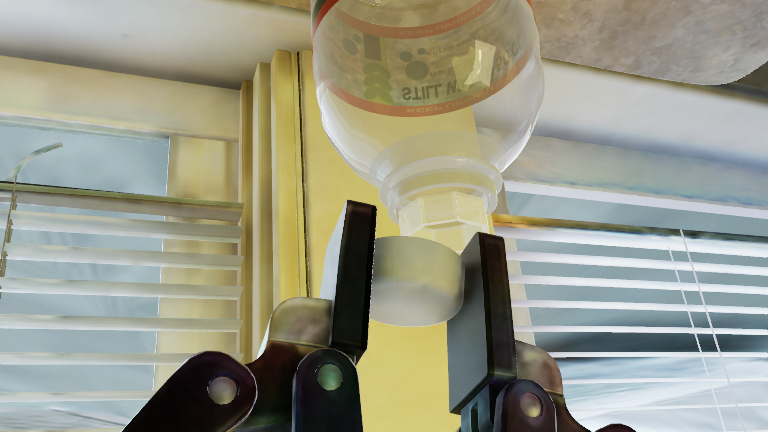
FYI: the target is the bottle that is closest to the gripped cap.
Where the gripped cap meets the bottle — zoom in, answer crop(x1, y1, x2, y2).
crop(280, 90, 540, 350)
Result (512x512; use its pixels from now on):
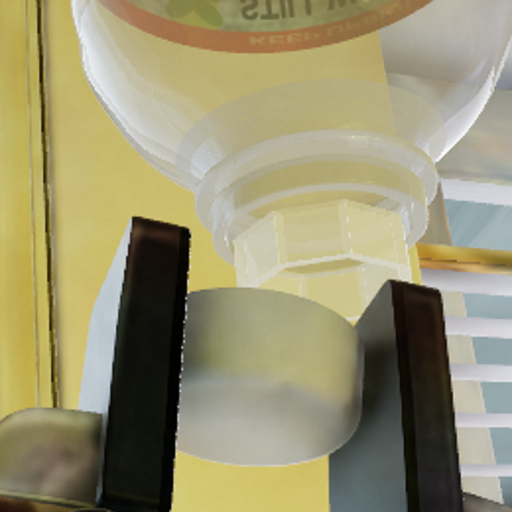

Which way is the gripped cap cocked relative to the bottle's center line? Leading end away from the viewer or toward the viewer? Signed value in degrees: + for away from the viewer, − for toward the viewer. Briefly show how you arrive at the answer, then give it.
Leading end at (249, 344)
10 mm back along its center line: (244, 418)
If it were straight, that would be at (256, 421)
The difference has a component of 3.5 px toward the viewer
At about 2.63 px/mm, that's 3.5 / 2.63 = 1.3 mm
Its rear end leans asin(1.3 / 10) = 7° that way, so its leading end points away from the viewer
Answer: 7

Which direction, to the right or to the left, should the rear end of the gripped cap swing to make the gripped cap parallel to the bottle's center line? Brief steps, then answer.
Leading end at (249, 344)
10 mm back along its center line: (244, 418)
If it were straight, that would be at (256, 421)
The difference has a component of 11.8 px to the left
At about 8.34 px/mm, that's 11.8 / 8.34 = 1.4 mm
Its rear end leans asin(1.4 / 10) = 8° that way, so its leading end points to the right
Answer: Right

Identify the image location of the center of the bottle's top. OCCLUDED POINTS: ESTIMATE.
(327, 292)

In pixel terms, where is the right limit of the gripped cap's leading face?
(364, 347)

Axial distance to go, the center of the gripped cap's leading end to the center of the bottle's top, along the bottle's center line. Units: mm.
6.6 mm

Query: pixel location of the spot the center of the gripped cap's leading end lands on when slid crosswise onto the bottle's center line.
(332, 341)

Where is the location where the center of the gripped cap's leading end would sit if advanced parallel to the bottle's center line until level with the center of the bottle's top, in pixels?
(245, 295)

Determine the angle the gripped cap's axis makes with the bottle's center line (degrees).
11
